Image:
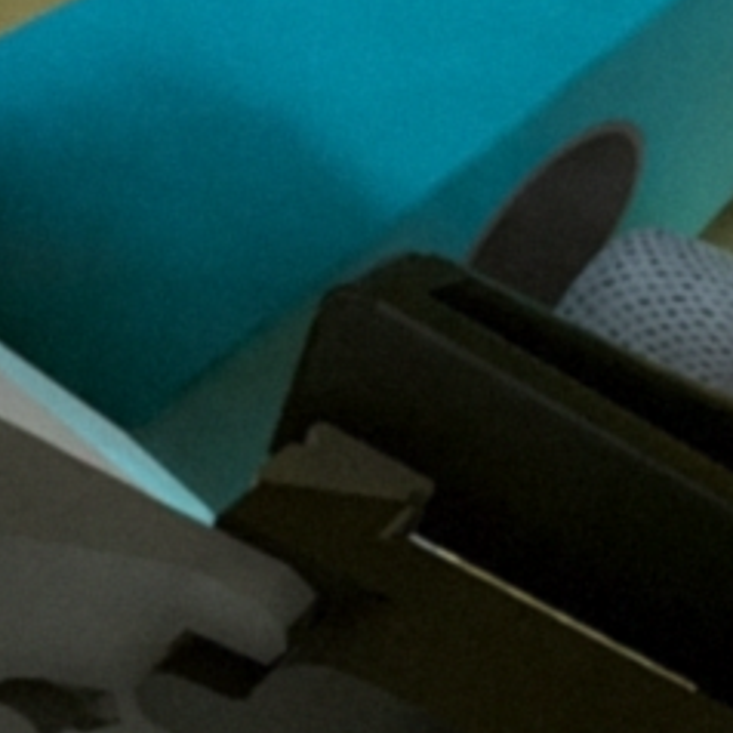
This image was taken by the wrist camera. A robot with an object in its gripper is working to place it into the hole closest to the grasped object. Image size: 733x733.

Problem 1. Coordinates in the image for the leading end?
(574, 303)
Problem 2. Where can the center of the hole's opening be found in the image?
(548, 249)
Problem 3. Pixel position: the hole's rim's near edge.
(502, 214)
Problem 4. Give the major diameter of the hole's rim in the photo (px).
283
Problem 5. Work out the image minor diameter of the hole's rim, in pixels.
100
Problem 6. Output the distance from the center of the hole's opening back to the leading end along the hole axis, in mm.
8.5
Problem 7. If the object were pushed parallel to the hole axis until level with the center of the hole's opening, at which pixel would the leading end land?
(534, 274)
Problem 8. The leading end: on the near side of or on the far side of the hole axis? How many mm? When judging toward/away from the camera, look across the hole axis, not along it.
2.0 mm to the far side
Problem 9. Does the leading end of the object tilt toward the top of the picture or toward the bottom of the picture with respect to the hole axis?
down
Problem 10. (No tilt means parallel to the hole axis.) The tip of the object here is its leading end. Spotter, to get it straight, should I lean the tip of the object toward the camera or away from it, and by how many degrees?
Away from the camera, 5°
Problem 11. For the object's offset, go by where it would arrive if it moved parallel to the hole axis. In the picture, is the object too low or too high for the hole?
It's too low in the picture.
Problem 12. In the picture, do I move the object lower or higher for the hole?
Move it higher in the picture.
